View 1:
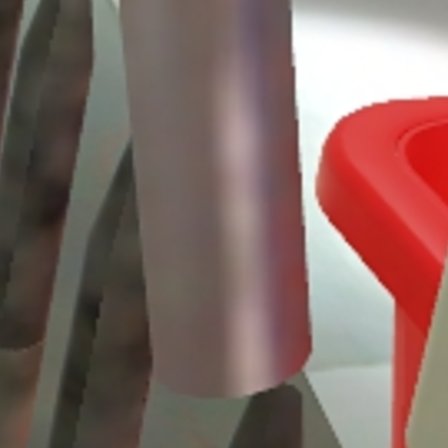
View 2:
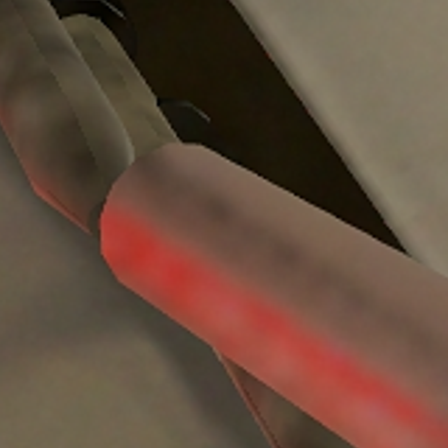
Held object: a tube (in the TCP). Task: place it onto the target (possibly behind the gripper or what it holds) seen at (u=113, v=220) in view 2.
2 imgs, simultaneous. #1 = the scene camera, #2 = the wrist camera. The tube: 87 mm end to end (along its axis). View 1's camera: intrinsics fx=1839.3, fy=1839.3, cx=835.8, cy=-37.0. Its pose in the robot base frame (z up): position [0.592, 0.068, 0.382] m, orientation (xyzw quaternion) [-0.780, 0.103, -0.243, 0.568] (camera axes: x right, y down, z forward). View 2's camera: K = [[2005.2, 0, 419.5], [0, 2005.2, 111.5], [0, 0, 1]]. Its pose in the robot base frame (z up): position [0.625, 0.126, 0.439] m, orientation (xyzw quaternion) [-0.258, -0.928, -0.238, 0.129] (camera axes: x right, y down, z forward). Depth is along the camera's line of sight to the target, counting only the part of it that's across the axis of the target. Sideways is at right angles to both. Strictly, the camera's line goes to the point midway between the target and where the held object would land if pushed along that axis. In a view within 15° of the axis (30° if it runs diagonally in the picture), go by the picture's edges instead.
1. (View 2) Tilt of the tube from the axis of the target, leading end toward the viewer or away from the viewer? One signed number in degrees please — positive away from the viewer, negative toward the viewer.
0

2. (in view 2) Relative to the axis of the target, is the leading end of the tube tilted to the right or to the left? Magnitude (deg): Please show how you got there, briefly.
Leading end at (172, 220)
30 mm back along its center line: (387, 352)
If it were straight, that would be at (294, 420)
The difference has a component of 114.7 px to the right
At about 15.84 px/mm, that's 114.7 / 15.84 = 7.2 mm
Its tail end leans asin(7.2 / 30) = 14° that way, so its leading end points to the left
So: 14° left
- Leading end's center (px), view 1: (233, 356)
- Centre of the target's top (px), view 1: (278, 394)
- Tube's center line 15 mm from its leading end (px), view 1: (219, 187)
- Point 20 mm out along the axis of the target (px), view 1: (327, 168)
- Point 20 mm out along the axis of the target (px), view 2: (181, 344)
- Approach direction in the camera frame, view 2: [-0.36, -0.37, 0.85]
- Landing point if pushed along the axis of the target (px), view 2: (163, 205)
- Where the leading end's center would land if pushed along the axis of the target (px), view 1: (226, 386)

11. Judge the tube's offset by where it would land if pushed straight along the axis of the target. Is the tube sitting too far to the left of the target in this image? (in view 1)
Yes

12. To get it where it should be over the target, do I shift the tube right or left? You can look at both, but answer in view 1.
right
